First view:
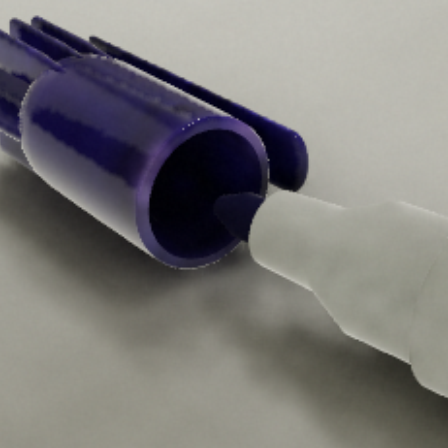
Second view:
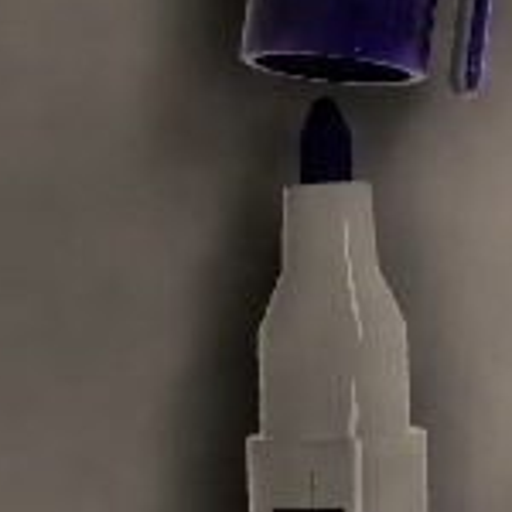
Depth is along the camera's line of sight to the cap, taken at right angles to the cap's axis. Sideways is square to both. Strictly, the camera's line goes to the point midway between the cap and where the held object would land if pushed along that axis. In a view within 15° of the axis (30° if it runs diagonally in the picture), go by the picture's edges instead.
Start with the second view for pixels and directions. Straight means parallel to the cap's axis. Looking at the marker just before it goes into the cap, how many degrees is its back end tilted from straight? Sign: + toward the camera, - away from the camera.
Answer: -2°
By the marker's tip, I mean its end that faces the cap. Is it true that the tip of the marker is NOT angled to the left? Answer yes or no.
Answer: no
